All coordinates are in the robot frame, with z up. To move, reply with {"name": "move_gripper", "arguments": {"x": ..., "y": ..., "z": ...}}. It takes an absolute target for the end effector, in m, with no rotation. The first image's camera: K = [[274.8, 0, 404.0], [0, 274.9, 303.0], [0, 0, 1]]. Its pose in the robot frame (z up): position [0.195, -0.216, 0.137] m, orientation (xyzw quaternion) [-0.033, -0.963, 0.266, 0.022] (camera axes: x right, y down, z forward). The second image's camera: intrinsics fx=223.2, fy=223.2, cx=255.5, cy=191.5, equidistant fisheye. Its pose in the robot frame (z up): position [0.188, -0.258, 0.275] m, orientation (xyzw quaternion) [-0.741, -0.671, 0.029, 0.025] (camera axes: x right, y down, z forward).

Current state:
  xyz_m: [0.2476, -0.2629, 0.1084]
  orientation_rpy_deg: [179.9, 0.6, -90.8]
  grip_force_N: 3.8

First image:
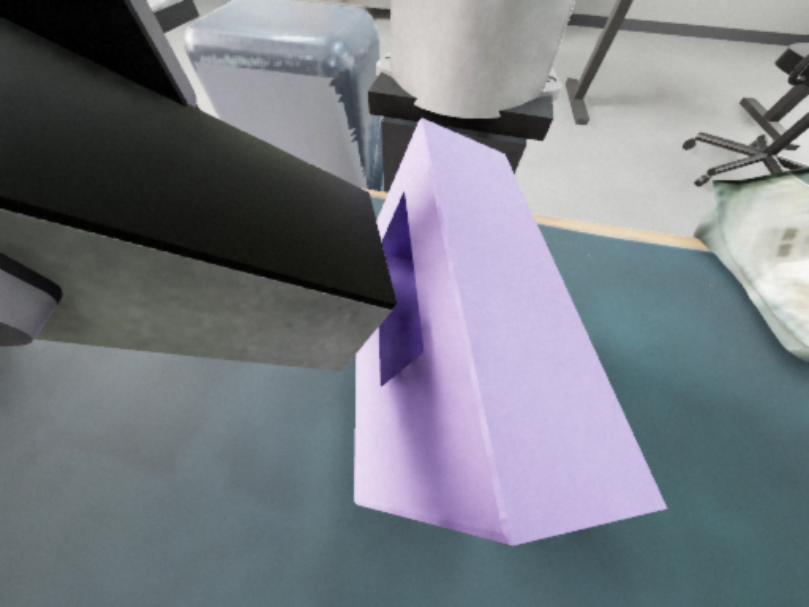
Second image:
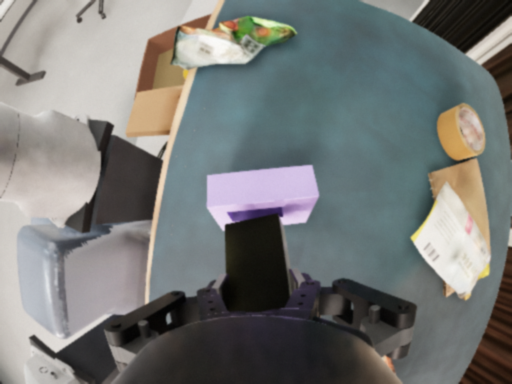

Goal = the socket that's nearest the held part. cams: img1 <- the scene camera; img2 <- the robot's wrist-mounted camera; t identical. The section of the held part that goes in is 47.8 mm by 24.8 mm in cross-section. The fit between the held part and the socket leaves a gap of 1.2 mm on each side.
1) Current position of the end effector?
[0.2476, -0.2629, 0.1084]
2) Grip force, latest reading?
3.8 N
